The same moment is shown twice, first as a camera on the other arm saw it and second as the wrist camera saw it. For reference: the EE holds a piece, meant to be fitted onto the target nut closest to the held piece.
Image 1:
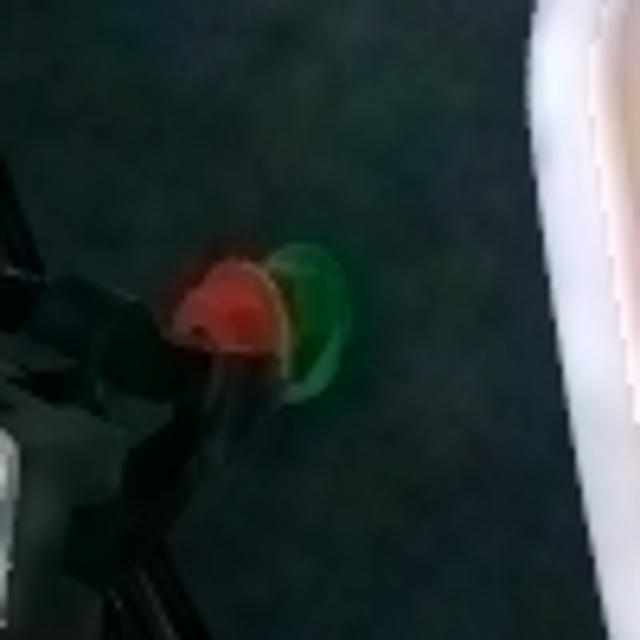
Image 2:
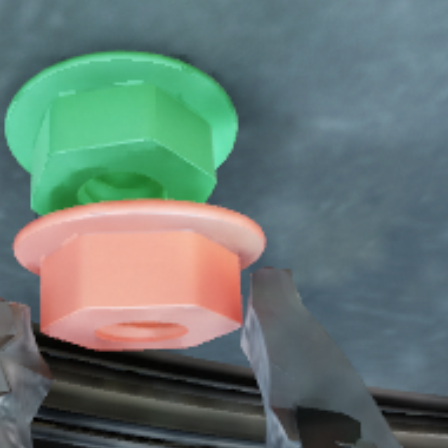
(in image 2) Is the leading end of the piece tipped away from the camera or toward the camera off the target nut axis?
Toward
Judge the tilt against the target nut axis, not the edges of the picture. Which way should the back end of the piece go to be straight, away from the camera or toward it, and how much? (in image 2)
Toward the camera, 12 degrees.
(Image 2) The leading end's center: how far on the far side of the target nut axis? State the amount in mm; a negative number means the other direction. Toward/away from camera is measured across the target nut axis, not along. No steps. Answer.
2
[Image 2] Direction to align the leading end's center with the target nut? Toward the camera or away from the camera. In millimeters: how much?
Toward, 2 mm
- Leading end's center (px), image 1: x=245, y=340
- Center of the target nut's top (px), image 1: x=260, y=325
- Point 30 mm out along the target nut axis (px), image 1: x=162, y=332
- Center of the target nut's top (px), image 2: x=121, y=198
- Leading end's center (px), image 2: x=139, y=242
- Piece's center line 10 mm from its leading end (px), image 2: x=141, y=312
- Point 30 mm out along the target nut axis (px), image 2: x=122, y=397
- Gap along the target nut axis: 6 mm
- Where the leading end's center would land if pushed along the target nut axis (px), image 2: x=138, y=206
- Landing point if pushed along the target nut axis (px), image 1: x=264, y=338
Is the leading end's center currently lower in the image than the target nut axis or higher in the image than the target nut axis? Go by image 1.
Lower
